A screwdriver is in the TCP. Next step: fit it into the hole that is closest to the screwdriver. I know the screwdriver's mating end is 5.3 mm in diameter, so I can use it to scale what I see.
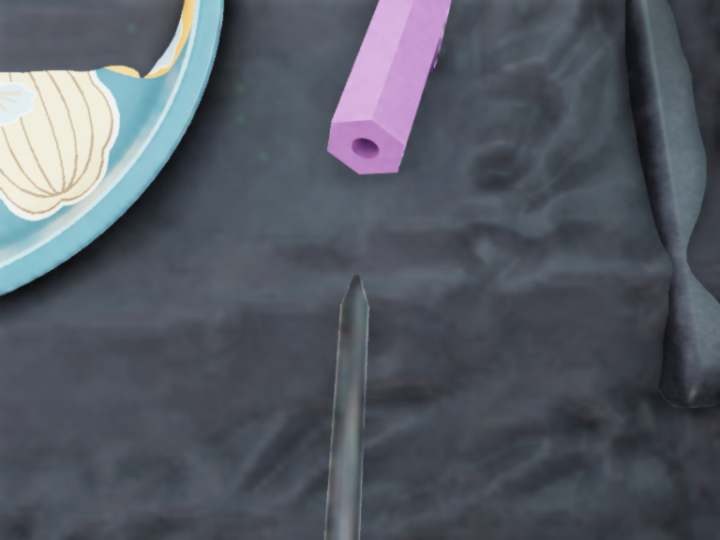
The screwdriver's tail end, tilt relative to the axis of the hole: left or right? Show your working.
Leading end at (356, 276)
30 mm back along its center line: (348, 420)
If it were straight, that would be at (310, 421)
The difference has a component of 34.8 px right
At about 5.87 px/mm, that's 34.8 / 5.87 = 5.9 mm
Its tail end leans asin(5.9 / 30) = 11° that way, so its leading end points left
=> Right

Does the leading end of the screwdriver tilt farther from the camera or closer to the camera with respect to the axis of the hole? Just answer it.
Farther

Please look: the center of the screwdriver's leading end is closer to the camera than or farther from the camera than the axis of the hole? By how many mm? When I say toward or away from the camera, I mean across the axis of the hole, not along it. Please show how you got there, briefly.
Leading end at (356, 276), hole at (365, 148)
Gap along the axis ≈ 28.9 mm
Pushed straight in, it lands at (392, 165)
Its miss has a component of 7.3 px farther from the camera
Scale that way ≈ 3.0 px/mm
Offset = 7.3 / 3.0 = 2.4 mm
=> 2.4 mm farther
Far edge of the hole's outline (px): (362, 157)
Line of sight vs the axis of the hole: 50°
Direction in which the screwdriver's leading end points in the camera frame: [0.04, -0.80, 0.61]
